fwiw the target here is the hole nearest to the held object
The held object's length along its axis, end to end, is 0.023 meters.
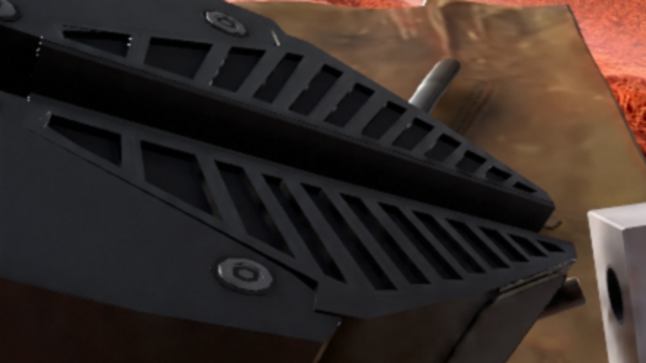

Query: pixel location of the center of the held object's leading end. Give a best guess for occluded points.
(582, 289)
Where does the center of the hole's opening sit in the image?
(614, 294)
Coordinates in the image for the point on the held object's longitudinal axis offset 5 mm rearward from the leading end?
(556, 299)
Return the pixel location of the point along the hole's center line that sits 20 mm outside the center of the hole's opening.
(500, 316)
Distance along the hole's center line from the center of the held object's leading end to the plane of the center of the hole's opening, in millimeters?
3.9 mm
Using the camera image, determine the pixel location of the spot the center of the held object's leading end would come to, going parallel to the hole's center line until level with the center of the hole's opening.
(602, 286)
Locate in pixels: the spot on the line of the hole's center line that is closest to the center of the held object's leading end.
(593, 298)
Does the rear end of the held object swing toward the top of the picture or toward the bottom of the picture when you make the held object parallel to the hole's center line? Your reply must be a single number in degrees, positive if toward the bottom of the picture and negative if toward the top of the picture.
-10.2
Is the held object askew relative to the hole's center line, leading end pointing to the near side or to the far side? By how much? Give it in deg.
11.6 degrees to the near side
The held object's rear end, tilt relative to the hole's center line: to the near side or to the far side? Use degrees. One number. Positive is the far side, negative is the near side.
11.6
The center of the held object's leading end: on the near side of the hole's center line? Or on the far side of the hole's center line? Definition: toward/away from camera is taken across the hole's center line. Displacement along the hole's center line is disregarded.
far side
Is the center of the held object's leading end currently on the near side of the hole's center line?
no
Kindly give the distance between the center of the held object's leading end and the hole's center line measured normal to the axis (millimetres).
8.3
